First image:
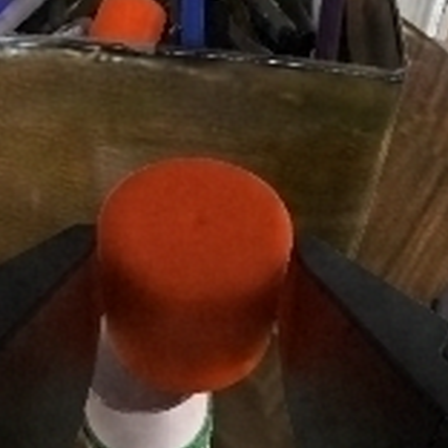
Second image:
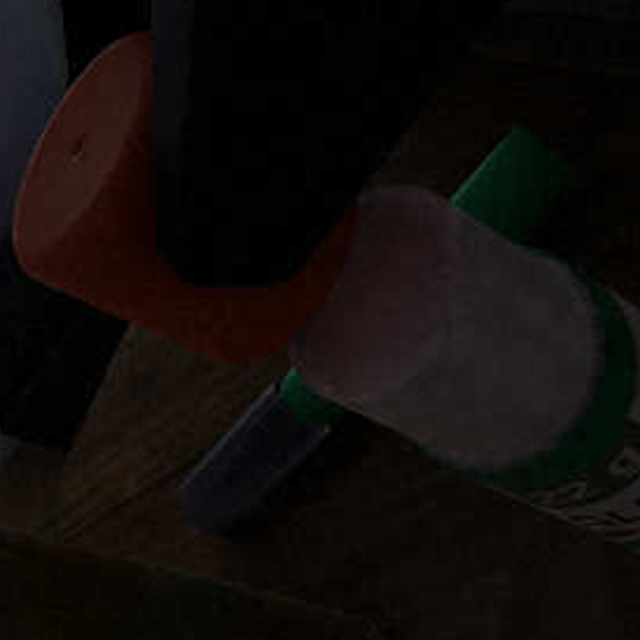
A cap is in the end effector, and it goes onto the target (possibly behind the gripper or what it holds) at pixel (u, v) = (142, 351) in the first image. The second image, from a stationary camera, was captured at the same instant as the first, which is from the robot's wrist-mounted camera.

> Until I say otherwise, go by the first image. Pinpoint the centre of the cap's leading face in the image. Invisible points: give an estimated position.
(188, 320)
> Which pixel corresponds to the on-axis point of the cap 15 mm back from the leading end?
(192, 259)
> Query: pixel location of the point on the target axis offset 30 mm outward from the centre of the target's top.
(135, 231)
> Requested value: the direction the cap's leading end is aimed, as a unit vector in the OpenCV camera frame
[-0.06, 0.60, 0.80]
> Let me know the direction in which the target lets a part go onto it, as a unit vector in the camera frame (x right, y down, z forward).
[-0.05, 0.59, 0.80]
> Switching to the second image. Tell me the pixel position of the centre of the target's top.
(366, 288)
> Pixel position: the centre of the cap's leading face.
(264, 244)
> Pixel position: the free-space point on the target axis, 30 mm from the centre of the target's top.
(121, 155)
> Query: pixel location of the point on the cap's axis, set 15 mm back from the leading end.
(148, 183)
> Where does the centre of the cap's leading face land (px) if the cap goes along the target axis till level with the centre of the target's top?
(318, 273)
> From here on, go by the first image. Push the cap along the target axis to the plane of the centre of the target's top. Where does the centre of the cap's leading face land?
(187, 346)
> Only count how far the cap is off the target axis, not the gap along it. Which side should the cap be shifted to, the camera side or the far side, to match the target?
The camera side, 1 mm.
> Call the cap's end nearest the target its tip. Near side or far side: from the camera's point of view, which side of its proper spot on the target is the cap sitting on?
Far side
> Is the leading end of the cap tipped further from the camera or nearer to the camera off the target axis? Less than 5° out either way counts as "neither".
neither
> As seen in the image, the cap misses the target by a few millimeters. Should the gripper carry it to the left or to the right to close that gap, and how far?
To the left, 7 mm
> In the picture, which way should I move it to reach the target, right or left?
left
